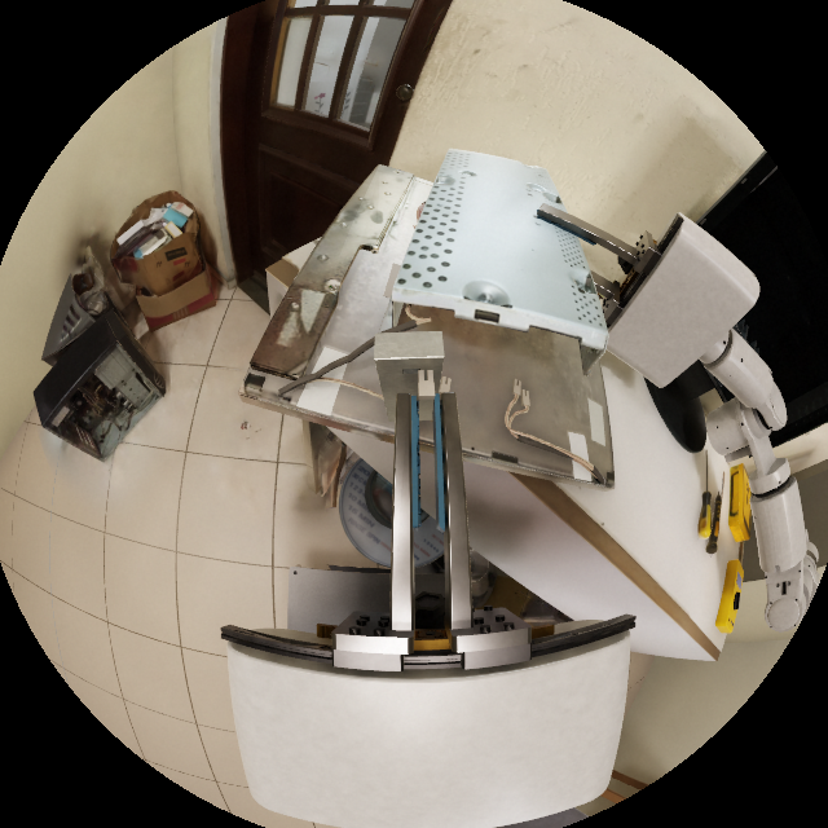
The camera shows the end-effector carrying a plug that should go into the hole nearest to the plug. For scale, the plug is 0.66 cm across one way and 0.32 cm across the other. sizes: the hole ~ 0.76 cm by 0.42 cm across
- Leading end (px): (425, 371)
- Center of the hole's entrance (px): (411, 371)
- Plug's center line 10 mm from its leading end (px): (426, 391)
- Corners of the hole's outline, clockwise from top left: (402, 369), (420, 368), (420, 373), (402, 374)
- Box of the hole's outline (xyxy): [402, 368, 420, 374]
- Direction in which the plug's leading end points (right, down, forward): [-0.02, -0.87, 0.49]
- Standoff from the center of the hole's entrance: 0.7 mm
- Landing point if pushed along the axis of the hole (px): (425, 370)
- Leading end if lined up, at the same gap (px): (411, 372)

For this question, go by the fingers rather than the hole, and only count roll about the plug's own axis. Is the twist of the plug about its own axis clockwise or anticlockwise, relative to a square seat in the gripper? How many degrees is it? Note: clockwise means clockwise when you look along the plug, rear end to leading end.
Unclear from this view: probably between 22 deg clockwise and 18 deg anticlockwise. I'd look again from closer, or from another side.

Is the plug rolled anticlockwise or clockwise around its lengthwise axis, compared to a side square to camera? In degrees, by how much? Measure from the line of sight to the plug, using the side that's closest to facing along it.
Hard to tell from this view: probably between 11 deg clockwise and 28 deg anticlockwise. A closer look or another angle would help.

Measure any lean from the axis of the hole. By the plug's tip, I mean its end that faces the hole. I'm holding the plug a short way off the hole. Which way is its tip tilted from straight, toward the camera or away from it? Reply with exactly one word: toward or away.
away

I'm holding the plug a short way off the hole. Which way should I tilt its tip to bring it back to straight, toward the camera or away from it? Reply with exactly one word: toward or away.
toward

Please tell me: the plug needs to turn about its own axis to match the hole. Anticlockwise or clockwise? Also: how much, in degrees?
Unclear from this view: somewhere between 11 deg clockwise and 28 deg anticlockwise. I'd look again from closer, or from another side.

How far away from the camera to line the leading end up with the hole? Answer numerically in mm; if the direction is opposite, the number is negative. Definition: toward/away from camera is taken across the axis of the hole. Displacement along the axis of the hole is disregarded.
0.1
